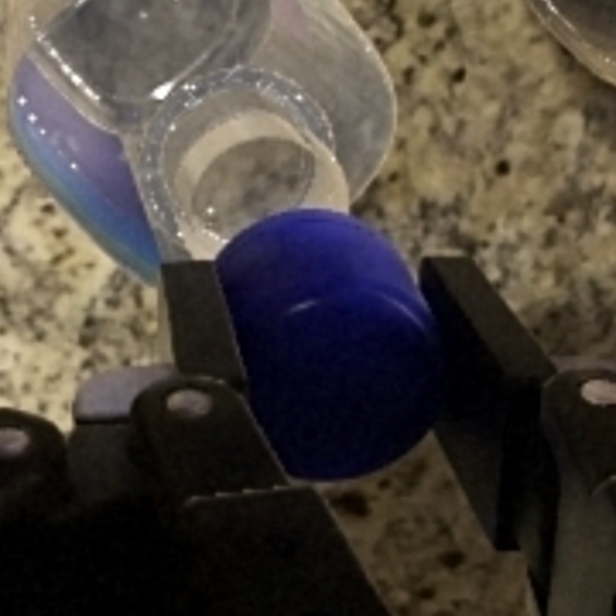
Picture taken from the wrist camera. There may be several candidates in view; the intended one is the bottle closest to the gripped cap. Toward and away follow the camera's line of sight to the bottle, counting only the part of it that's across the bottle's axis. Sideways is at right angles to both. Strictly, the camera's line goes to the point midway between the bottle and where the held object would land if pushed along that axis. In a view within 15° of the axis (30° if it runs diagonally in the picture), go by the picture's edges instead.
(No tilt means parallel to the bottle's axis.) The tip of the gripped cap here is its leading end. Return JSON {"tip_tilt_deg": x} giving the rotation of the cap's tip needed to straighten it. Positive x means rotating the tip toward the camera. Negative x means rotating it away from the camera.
{"tip_tilt_deg": -3}
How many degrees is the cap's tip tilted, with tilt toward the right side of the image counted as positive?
6°
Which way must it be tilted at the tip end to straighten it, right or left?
left
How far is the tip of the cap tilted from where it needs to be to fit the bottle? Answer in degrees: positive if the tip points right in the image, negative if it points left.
+6°
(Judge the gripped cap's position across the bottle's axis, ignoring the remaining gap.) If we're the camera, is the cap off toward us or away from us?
away from us
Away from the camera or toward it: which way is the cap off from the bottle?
away
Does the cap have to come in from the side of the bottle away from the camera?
Yes
